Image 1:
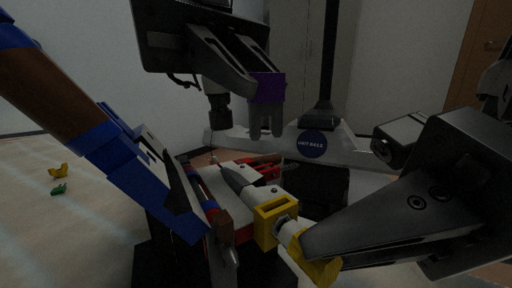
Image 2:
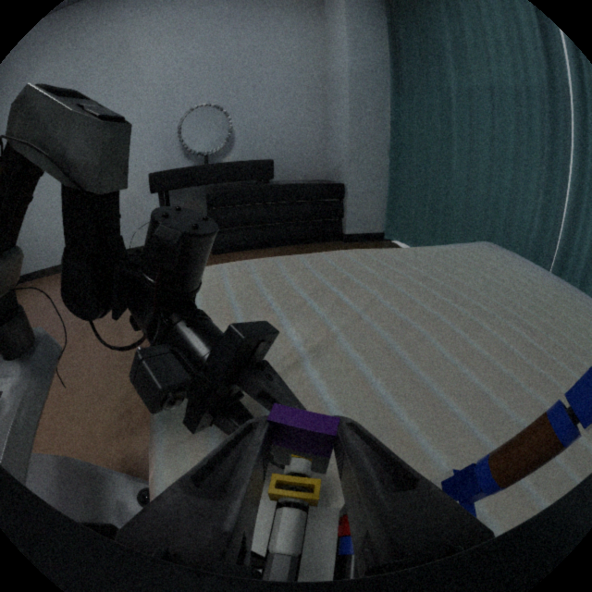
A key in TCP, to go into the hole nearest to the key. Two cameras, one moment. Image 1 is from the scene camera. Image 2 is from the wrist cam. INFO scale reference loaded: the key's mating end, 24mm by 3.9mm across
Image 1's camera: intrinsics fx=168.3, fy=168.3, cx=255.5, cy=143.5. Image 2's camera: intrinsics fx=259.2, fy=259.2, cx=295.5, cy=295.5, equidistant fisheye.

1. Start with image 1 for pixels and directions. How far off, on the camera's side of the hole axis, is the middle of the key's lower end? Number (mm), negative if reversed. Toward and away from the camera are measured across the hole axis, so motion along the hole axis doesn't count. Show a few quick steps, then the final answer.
Image 1: bottom at (266, 138), hole at (275, 204)
Image 2: bottom at (300, 467), hole at (294, 486)
Let g be the gap along the axis, d the offset away from image 1's camera, and s the offset to the right in image 1
s ≈ -7.1 mm
In image 1 it looks 42.5 mm out along the axis: 0.81 g + 0.59 d + 0.02 s = 42.5
In image 2 it looks 9.6 mm out along the axis: 0.33 g - 0.66 d + 0.68 s = 9.6
Solving: g = 50.3 mm, d = 3.3 mm
So: -3.3

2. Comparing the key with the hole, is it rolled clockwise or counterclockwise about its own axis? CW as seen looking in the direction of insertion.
Clockwise

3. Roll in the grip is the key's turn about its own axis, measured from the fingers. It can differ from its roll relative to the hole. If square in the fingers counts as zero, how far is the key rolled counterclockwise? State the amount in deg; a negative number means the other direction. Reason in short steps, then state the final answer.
Across its bottom, its midline runs from (251, 141) to (280, 136)
Square in the fingers, that would run from (253, 142) to (277, 136)
So it's rolled about 15° clockwise
So: -15

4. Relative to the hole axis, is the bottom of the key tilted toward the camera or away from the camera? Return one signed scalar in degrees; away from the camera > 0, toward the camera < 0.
1

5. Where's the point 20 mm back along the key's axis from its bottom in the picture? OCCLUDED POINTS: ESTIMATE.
(266, 109)

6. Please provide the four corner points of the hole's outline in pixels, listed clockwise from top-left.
(259, 208), (285, 197), (290, 201), (264, 212)

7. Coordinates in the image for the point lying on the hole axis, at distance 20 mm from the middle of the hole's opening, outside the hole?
(276, 180)

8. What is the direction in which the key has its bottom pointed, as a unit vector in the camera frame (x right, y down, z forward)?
[0.03, 0.96, 0.29]

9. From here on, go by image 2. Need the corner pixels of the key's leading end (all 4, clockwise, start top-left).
(278, 458), (325, 470), (323, 475), (276, 463)

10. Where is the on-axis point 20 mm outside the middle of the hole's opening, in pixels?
(294, 476)

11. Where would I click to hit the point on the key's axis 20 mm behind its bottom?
(301, 448)

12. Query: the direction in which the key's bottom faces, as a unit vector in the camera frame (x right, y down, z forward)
[-0.01, 0.88, 0.48]

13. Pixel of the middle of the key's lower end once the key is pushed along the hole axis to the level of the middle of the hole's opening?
(299, 496)

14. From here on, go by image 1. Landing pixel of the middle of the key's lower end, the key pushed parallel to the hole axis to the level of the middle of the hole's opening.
(266, 201)
